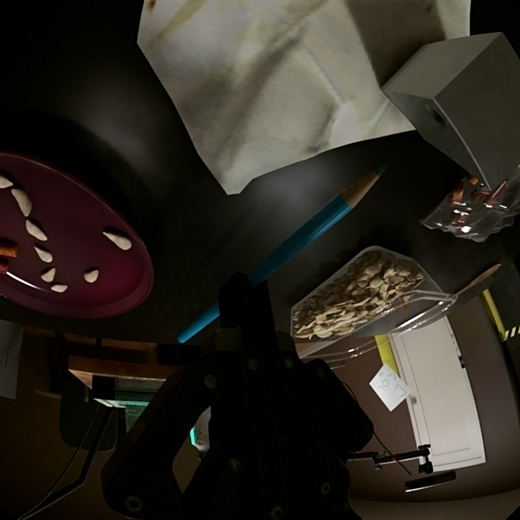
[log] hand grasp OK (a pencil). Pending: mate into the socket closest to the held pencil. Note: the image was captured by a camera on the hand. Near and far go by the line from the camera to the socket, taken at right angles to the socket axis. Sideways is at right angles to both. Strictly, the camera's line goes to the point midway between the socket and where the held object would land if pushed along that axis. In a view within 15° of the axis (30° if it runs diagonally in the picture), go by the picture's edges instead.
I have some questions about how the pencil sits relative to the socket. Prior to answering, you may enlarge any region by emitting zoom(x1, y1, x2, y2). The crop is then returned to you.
zoom(320, 50, 500, 230)
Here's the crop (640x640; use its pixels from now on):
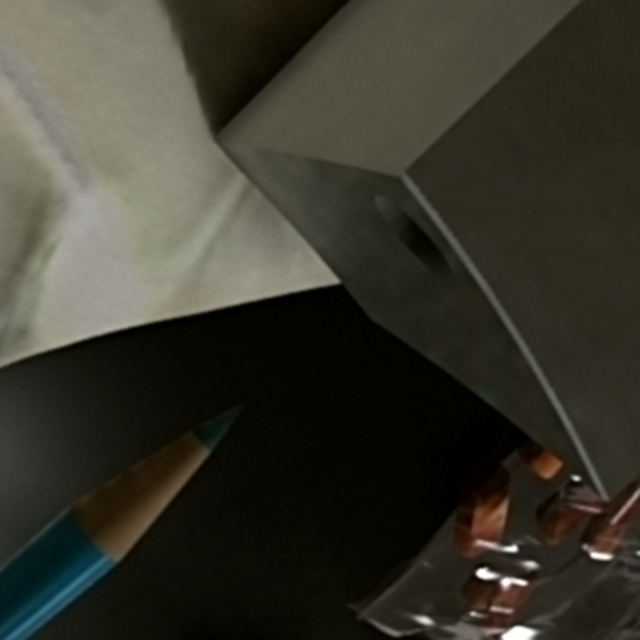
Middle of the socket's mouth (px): (414, 238)
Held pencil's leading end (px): (247, 401)
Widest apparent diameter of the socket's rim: 115 px
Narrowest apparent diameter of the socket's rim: 24 px
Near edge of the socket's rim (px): (423, 230)
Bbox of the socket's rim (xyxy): [374, 195, 454, 282]
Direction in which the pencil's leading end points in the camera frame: [0.58, -0.52, -0.62]

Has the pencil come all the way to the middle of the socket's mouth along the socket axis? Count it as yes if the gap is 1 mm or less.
No
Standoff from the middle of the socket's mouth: 22.7 mm
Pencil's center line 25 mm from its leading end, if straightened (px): (65, 567)

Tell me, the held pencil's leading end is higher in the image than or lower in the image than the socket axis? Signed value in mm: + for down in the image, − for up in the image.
0.4

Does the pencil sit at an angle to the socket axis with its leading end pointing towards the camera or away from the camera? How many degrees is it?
Away, 1°

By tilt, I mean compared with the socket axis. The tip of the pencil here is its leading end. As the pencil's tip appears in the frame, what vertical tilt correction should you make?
Tip tilted up

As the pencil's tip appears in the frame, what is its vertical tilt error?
Tip tilted down

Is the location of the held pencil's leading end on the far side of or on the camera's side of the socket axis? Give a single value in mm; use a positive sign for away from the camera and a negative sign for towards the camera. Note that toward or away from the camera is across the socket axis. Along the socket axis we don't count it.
1.6
